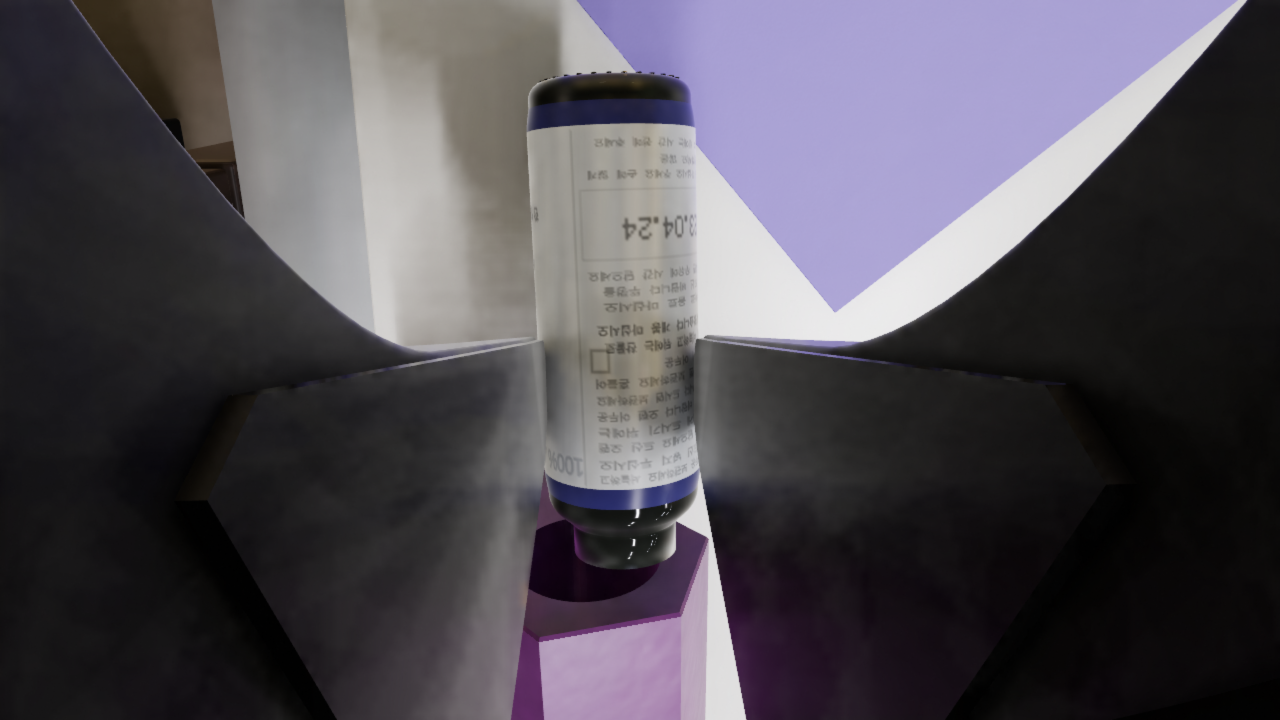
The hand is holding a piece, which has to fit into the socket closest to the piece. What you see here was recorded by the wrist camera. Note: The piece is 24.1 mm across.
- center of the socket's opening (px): x=587, y=555
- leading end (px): x=625, y=547
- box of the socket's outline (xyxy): [512, 516, 660, 602]
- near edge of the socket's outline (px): x=586, y=602
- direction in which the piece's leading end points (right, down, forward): [0.03, 0.98, 0.19]
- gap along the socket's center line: 9.7 mm
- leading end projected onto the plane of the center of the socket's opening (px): x=626, y=598
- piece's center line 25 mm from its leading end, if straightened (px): x=622, y=402
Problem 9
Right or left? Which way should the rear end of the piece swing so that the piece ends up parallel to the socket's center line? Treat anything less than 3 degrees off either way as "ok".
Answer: ok
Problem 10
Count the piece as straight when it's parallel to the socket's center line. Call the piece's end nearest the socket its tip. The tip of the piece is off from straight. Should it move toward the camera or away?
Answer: away
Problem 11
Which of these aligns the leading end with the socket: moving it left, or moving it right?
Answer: left
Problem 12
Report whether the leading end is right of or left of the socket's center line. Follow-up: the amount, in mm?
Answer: 6.4 mm right
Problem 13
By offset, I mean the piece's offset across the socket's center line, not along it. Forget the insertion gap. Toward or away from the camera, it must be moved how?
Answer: Away from the camera
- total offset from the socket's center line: 14.1 mm
